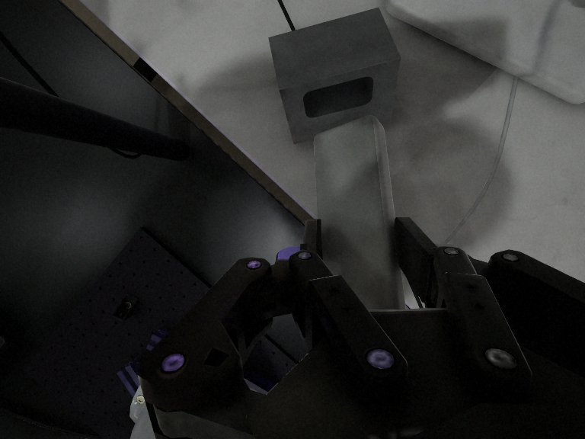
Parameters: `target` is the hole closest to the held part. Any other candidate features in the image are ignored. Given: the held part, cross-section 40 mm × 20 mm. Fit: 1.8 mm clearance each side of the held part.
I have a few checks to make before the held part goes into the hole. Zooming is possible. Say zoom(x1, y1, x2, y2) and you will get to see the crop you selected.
zoom(150, 20, 460, 330)
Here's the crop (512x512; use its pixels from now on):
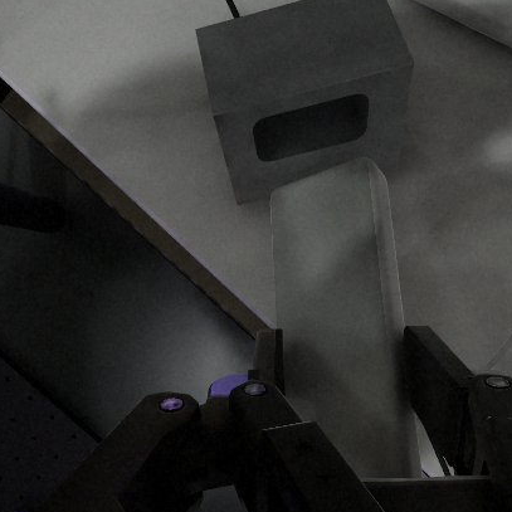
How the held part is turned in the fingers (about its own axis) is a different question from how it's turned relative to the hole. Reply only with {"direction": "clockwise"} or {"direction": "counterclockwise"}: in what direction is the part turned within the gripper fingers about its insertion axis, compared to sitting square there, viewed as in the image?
{"direction": "counterclockwise"}
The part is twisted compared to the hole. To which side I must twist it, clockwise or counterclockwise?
Clockwise
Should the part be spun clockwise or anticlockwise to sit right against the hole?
clockwise
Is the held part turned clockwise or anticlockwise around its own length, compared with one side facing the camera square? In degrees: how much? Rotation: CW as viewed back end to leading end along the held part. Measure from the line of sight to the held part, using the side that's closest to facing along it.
22.9° anticlockwise
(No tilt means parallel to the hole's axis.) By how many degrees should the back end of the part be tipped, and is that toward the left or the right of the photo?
10.4°, toward the right.
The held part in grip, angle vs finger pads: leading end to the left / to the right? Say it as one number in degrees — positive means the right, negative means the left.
-0.2
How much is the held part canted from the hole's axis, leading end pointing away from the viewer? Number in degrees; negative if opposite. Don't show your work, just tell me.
-5.3
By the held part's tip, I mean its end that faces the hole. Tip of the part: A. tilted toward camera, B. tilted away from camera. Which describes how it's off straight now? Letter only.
A
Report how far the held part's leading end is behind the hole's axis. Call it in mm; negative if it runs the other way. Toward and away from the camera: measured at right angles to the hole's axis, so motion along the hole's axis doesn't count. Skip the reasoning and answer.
-0.4
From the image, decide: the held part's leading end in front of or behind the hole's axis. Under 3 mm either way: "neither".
neither
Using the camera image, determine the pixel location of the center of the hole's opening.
(311, 129)
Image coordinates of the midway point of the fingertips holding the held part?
(340, 353)
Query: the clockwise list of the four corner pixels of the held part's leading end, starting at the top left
(269, 187), (366, 150), (384, 174), (292, 206)
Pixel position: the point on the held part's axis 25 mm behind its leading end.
(331, 244)
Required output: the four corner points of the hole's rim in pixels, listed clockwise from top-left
(250, 121), (370, 90), (366, 137), (258, 164)
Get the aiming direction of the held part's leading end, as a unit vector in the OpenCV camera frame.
[-0.03, -0.96, 0.28]
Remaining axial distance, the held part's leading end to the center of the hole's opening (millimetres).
25.1 mm
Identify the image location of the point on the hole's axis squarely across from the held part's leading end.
(326, 181)
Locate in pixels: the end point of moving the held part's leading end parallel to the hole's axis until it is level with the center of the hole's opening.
(310, 129)
